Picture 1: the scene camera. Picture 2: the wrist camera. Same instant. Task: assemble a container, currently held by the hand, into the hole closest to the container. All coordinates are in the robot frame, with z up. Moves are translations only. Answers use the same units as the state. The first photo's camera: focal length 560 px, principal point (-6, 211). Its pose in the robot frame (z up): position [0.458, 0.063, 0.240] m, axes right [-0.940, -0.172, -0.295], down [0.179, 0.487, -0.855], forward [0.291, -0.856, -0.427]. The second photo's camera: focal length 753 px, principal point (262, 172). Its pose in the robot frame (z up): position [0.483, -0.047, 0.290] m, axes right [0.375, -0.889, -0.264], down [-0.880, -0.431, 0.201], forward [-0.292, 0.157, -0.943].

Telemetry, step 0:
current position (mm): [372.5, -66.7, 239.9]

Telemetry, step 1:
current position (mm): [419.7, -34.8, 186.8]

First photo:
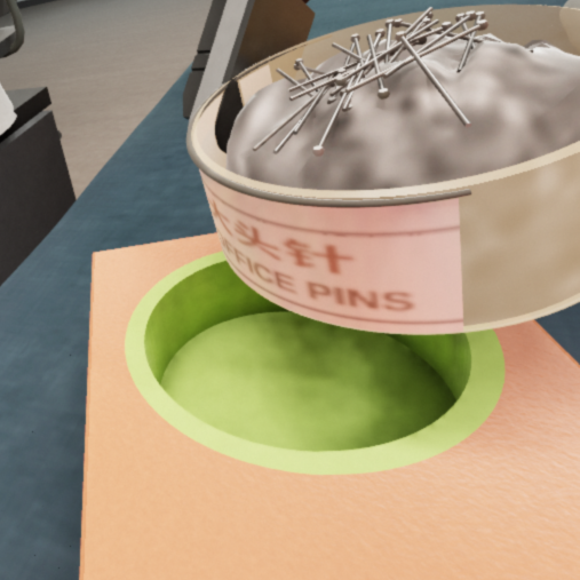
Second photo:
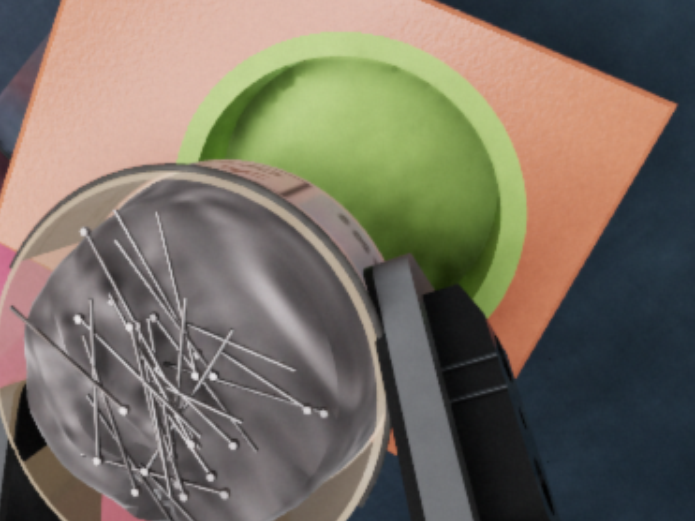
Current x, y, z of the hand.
[419.7, -34.8, 186.8]
